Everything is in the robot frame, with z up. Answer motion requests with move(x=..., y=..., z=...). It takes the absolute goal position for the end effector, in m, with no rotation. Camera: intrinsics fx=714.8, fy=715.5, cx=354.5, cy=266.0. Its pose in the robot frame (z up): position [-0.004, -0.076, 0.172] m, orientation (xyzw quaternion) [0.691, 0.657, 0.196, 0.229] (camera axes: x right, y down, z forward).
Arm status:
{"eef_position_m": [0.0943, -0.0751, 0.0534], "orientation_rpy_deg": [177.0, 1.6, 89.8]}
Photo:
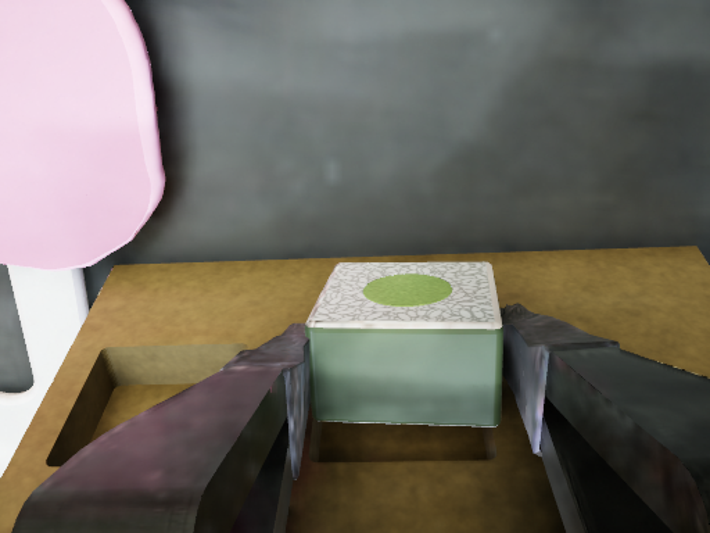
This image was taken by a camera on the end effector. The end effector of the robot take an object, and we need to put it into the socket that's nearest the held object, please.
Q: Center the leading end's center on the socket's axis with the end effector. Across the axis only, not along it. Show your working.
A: Now at [0.0943, -0.0751, 0.0534]
Move by [0.0000, -0.0024, 0.0000]
x: 0.0943 + 0.0000 = 0.0943
y: -0.0751 - 0.0024 = -0.0775
z: 0.0534 + 0.0000 = 0.0534
Answer: move(x=0.0943, y=-0.0775, z=0.0534)
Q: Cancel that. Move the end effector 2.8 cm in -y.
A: move(x=0.0943, y=-0.1031, z=0.0534)
